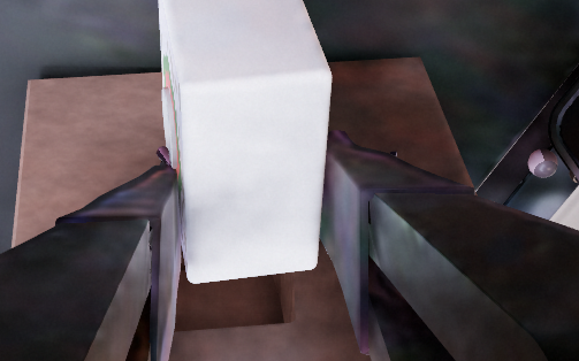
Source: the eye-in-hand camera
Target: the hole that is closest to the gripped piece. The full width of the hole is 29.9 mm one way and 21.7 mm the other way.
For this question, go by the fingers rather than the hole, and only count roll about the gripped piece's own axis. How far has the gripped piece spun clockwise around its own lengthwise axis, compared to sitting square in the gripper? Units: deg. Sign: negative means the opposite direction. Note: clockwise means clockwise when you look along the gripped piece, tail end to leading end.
-6.1

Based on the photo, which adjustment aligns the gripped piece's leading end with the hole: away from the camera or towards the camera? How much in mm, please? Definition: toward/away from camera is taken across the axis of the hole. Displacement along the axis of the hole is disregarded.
Towards, 0.2 mm

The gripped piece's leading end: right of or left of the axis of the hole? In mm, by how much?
Right, 2.5 mm

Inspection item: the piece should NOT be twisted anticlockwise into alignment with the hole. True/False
True

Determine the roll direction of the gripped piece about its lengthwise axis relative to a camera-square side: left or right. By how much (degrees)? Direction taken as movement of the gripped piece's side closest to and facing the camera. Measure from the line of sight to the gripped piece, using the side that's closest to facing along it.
Right, 9.7°
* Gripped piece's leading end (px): [237, 210]
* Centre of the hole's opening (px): [222, 255]
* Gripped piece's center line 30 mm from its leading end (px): [238, 56]
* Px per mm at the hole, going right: 6.1
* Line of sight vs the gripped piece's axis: 45.4°
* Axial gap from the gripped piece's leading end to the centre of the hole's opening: 10.0 mm
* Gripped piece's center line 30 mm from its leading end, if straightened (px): [237, 55]
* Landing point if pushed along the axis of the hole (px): [237, 254]
